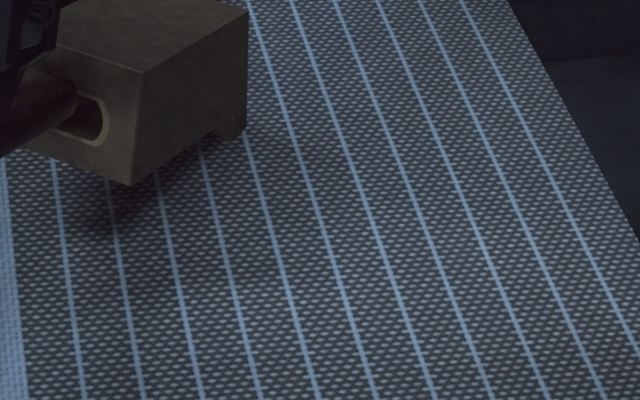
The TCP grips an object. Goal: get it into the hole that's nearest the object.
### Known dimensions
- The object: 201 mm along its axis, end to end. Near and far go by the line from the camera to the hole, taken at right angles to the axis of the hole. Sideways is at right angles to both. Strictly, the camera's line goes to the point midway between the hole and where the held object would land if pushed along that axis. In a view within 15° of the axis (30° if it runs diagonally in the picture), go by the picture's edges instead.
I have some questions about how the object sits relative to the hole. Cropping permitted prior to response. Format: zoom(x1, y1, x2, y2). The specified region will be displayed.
zoom(0, 0, 170, 170)
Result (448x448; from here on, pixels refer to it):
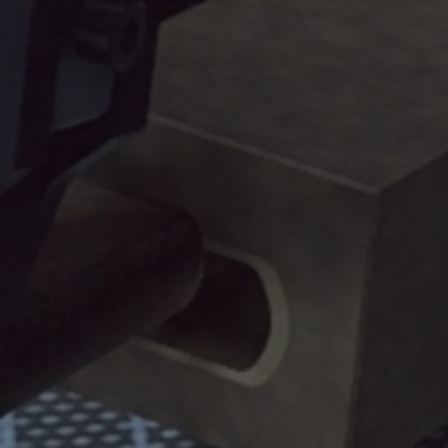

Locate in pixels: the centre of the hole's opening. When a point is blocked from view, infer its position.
(179, 295)

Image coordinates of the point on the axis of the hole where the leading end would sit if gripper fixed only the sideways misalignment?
(175, 298)

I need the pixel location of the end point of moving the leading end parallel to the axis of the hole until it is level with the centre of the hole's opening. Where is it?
(129, 230)

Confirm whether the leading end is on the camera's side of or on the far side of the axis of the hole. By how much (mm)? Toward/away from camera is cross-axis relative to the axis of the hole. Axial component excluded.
1.2 mm to the far side

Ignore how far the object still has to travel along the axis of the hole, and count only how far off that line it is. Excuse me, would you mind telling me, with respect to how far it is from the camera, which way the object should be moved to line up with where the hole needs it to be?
Nearer the camera

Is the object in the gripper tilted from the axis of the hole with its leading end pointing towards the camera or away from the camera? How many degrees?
6° away

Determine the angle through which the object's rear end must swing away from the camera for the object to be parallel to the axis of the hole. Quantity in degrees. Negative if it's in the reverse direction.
6

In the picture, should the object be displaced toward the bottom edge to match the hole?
Yes
